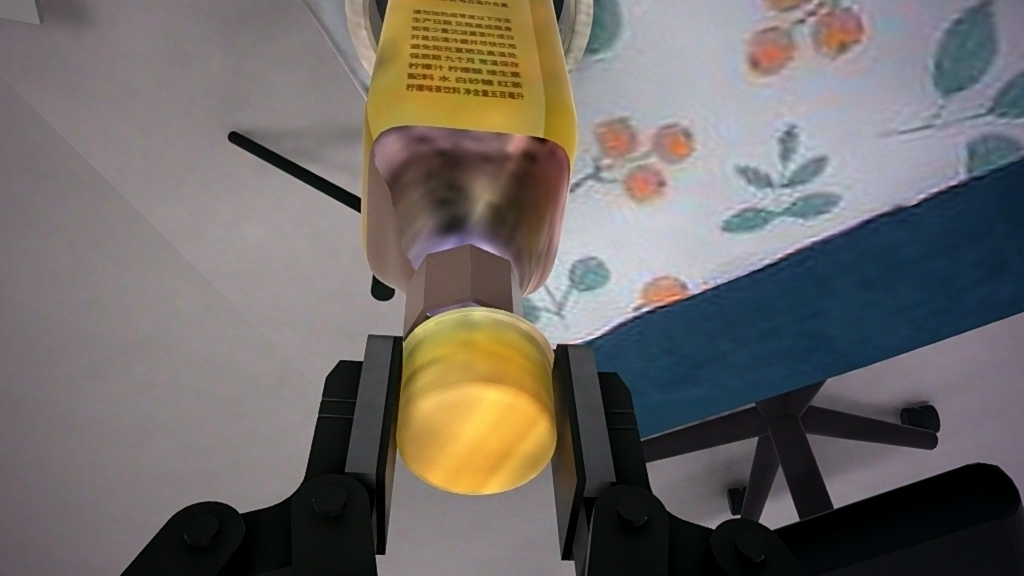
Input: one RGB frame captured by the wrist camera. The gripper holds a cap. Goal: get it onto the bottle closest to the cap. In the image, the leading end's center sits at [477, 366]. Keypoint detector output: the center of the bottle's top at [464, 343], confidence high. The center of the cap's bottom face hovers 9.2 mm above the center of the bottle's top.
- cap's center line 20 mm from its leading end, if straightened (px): [477, 439]
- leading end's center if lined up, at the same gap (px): [464, 372]
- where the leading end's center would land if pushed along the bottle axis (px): [476, 336]
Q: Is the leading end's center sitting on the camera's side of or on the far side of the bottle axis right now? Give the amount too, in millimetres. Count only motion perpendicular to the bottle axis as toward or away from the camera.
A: camera's side, 2 mm
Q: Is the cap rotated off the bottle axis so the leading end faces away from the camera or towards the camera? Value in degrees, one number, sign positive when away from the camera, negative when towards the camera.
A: 1
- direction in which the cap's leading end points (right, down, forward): [-0.03, -0.62, 0.79]
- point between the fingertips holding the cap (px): [478, 393]
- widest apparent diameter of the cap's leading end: 156 px
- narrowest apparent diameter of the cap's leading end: 114 px
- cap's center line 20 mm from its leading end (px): [477, 438]
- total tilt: 1°
